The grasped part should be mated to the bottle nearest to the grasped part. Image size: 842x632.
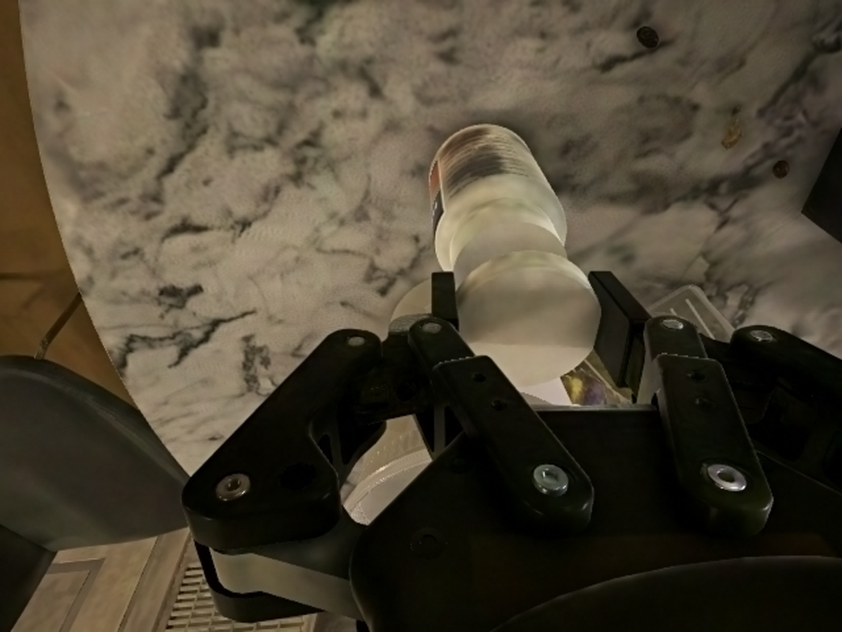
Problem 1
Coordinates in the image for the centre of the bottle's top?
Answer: (510, 274)

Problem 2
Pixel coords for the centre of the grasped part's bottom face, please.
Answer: (520, 313)

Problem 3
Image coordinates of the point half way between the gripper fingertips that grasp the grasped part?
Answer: (517, 296)

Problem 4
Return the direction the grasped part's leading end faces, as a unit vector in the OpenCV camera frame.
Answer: [-0.01, -0.58, 0.82]

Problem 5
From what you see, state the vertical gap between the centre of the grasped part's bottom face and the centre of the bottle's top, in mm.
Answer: 19.6

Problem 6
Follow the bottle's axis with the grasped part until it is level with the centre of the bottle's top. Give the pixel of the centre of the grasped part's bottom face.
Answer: (511, 281)

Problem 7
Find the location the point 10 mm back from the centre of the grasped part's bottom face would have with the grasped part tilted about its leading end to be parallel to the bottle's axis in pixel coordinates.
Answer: (526, 332)

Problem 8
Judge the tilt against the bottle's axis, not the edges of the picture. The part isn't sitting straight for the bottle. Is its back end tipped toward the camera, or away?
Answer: Toward

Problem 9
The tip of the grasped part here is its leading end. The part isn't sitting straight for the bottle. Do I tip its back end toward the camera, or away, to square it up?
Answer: Away

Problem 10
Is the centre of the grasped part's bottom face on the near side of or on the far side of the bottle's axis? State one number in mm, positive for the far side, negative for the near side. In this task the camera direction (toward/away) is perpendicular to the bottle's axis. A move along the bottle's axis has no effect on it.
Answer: 3.0

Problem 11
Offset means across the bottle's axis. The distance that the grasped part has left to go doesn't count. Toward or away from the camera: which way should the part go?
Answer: Toward the camera

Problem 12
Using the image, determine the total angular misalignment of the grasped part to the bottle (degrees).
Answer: 1.6
